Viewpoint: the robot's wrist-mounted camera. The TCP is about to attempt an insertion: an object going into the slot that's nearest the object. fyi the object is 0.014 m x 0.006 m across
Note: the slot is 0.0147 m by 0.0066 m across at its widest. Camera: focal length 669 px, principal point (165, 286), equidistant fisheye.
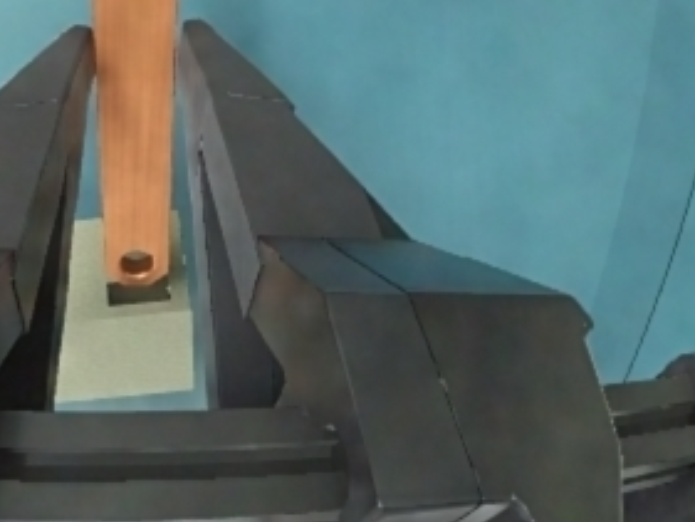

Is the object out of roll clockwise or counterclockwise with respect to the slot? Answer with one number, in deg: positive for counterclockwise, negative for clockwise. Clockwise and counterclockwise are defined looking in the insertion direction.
-2

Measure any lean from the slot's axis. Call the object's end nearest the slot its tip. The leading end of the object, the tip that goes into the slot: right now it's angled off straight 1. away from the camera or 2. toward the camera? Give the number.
2

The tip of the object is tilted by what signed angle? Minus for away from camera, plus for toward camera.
+9°

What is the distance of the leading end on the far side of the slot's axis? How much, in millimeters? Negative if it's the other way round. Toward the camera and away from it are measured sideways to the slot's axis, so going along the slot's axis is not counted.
3

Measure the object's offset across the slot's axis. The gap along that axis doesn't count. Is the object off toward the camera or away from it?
away

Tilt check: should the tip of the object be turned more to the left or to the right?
right

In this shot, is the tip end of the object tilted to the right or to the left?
It's tilted to the left.

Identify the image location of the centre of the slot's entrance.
(138, 291)

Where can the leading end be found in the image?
(136, 276)

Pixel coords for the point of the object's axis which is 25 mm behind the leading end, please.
(135, 193)

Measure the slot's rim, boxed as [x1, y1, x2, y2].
[106, 276, 170, 306]

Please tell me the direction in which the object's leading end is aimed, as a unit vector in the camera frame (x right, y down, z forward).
[-0.02, 0.67, 0.74]

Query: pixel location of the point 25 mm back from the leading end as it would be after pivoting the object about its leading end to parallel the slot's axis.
(126, 207)

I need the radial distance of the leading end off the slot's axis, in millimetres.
3
